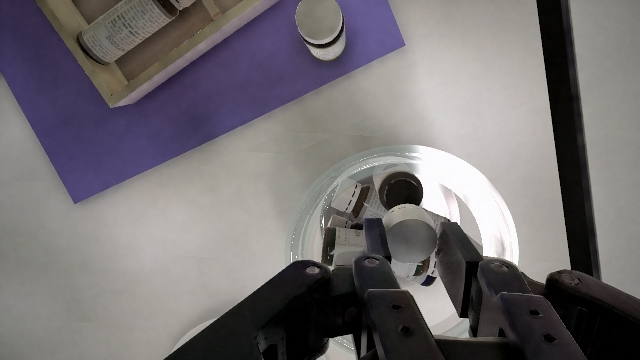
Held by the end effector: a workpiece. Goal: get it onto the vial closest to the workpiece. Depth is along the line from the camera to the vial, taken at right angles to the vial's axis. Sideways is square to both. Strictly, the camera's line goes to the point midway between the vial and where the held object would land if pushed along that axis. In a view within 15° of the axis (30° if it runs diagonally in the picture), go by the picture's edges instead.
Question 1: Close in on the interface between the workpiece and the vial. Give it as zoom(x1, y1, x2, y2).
zoom(340, 170, 440, 270)
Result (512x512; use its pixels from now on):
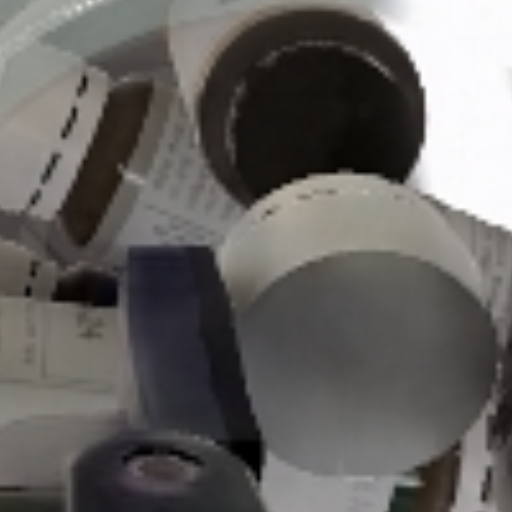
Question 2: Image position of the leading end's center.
[337, 282]
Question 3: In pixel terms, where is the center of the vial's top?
[323, 140]
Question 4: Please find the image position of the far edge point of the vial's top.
[364, 219]
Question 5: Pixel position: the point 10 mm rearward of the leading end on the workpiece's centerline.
[354, 345]
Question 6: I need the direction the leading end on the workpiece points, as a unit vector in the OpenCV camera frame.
[0.06, -0.40, 0.92]
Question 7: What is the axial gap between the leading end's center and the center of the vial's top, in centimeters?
3.5 cm
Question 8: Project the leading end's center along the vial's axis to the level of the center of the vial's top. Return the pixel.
[289, 176]
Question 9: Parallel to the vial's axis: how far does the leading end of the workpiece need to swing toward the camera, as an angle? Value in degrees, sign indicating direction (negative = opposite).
-11
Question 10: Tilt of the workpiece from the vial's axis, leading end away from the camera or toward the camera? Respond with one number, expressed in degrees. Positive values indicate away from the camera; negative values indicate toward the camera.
-11
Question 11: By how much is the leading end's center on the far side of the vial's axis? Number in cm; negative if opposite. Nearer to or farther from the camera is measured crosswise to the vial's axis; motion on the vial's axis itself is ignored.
0.2
